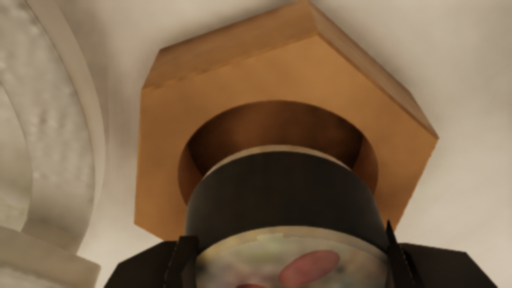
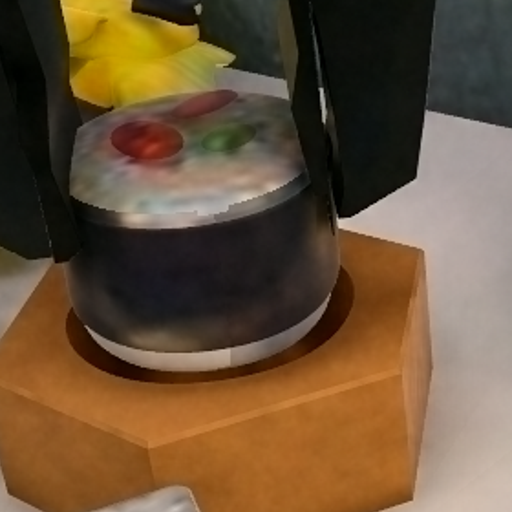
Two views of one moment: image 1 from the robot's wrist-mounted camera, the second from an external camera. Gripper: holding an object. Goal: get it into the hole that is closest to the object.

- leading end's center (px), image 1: [278, 204]
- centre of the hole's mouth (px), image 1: [277, 185]
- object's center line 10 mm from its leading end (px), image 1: [281, 244]
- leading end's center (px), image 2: [207, 308]
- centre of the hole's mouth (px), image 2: [208, 306]
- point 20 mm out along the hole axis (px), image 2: [184, 164]
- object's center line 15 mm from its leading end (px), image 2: [190, 204]
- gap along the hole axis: 1.6 mm
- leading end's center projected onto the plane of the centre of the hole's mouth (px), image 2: [209, 319]
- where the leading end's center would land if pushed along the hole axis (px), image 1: [278, 198]
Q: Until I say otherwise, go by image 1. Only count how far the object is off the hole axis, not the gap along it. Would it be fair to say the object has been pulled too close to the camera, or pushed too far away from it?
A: pushed
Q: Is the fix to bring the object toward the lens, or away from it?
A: Toward the lens, 3.3 mm.
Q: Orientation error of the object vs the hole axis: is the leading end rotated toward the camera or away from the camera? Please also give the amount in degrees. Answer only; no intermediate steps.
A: toward, 4°
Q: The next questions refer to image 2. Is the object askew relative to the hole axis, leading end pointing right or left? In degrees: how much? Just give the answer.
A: 0°
